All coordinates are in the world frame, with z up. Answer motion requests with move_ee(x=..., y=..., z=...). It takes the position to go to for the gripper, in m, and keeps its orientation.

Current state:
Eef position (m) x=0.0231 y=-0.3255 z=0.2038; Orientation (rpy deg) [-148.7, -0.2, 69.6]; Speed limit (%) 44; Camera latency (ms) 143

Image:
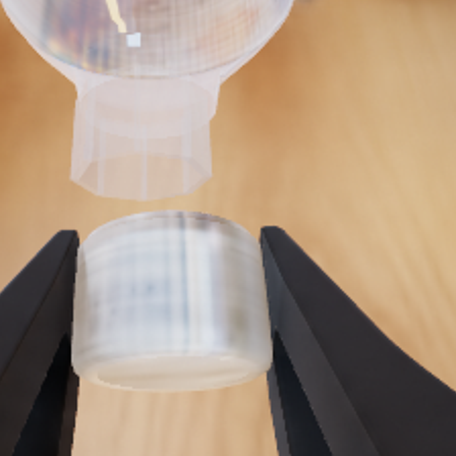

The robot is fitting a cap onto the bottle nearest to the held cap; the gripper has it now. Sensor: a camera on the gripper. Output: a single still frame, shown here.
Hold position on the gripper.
move_ee(x=0.0231, y=-0.3255, z=0.2038)
